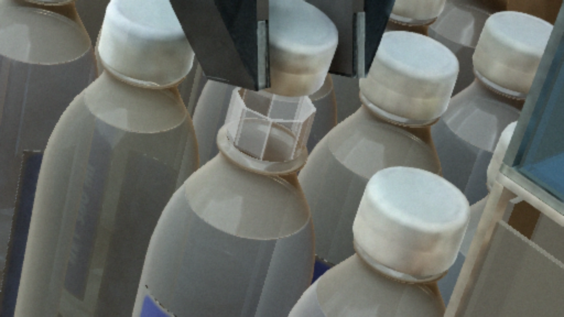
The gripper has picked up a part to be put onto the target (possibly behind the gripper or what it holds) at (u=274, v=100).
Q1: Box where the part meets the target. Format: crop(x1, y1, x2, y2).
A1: crop(180, 0, 370, 190)
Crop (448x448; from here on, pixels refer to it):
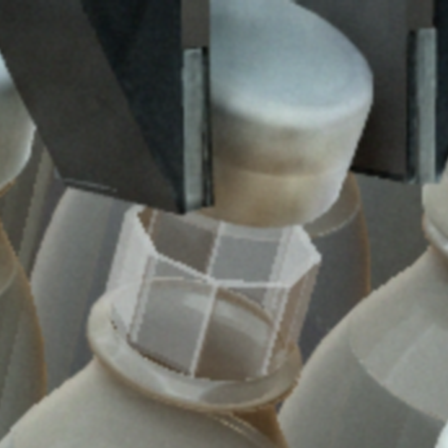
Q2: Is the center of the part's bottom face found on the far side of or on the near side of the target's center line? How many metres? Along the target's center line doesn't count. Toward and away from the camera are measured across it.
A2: far side, 0.0054 m
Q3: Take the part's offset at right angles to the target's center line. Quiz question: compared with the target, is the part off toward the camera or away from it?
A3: Away from it
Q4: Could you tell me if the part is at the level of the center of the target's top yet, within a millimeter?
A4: no
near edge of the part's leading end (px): (206, 218)
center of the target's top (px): (224, 235)
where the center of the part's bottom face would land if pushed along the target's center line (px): (209, 211)
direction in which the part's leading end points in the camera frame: [-0.30, 0.77, 0.56]
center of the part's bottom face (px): (223, 157)
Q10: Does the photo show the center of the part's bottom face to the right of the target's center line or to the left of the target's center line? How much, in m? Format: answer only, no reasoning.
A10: left, 0.0028 m
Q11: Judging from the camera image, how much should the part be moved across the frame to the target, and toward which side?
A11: 2.8 mm toward the right
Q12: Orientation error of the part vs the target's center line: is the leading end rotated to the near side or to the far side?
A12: far side
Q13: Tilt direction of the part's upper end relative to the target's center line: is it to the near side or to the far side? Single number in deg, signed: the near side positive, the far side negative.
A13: 3
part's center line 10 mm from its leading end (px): (246, 96)
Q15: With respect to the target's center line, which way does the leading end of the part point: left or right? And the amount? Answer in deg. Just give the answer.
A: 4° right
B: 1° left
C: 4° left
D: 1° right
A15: C
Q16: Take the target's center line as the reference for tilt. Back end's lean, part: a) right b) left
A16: a
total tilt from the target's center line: 5°
